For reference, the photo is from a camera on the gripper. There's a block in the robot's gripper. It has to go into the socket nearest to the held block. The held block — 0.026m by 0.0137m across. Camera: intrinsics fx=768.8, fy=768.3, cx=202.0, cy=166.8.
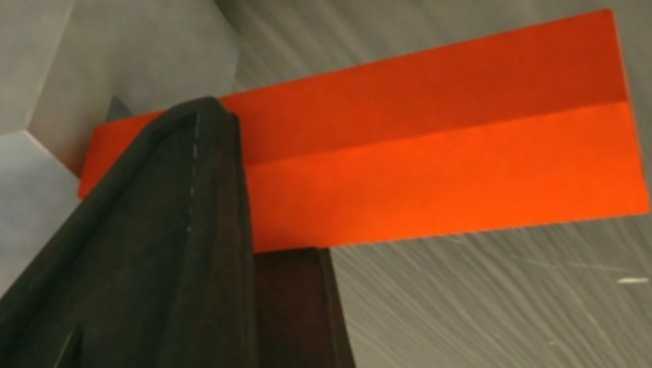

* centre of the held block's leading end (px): (130, 198)
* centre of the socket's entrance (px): (146, 170)
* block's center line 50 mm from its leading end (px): (418, 151)
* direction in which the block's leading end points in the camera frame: [-0.85, 0.15, 0.50]
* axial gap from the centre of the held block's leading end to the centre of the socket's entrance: 0.1 cm
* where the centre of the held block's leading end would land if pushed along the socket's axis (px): (124, 199)
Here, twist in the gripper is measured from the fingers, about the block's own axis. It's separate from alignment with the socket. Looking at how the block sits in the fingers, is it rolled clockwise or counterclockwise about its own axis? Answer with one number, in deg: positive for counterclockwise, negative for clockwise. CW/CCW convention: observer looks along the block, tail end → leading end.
0
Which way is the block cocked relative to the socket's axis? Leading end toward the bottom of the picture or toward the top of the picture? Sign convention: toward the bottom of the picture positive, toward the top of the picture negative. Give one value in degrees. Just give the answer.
0
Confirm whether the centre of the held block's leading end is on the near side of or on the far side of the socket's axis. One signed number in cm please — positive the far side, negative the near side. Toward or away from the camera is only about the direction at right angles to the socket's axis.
-0.8
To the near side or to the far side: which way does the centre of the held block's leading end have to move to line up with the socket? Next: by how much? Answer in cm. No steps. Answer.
far side, 0.8 cm
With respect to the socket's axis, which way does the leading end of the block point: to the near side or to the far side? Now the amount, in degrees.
far side, 1°
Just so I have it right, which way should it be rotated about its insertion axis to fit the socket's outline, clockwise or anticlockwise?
Clockwise
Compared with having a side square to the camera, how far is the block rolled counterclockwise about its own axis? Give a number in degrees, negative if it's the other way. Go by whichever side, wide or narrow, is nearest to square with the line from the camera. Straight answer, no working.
-34
